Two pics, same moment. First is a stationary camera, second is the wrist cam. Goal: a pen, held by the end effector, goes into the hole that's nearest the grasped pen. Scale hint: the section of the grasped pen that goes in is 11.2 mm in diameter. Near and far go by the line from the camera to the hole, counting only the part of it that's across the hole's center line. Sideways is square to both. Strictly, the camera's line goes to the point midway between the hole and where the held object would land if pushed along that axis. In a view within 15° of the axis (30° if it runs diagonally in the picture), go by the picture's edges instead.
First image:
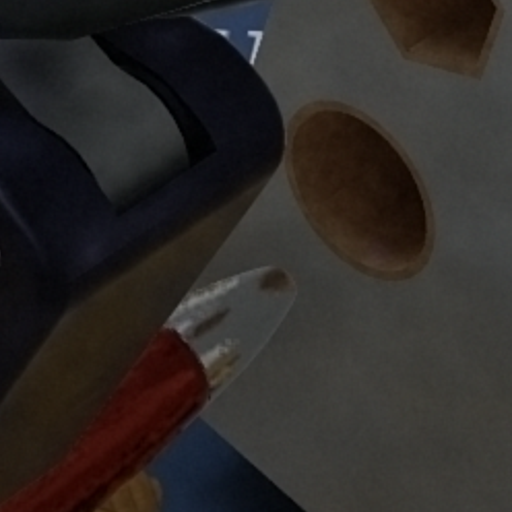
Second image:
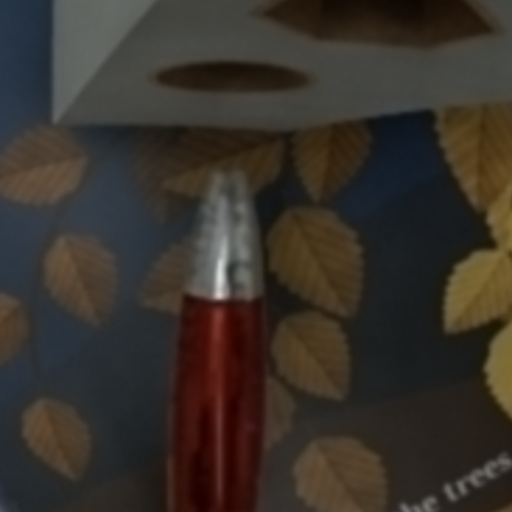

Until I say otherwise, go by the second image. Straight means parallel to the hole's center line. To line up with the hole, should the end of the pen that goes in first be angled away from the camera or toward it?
away
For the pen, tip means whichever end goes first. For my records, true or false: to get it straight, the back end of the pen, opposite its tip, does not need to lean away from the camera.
True
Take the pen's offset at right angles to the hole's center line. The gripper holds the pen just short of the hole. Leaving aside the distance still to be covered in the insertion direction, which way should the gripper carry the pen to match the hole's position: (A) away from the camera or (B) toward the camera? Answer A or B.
B
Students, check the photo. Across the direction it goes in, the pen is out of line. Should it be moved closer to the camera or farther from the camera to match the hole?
Closer
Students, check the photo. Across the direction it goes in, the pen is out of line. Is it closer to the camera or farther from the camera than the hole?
Farther
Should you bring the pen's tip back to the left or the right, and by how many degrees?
The left, 2°
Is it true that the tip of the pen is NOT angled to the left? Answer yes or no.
yes
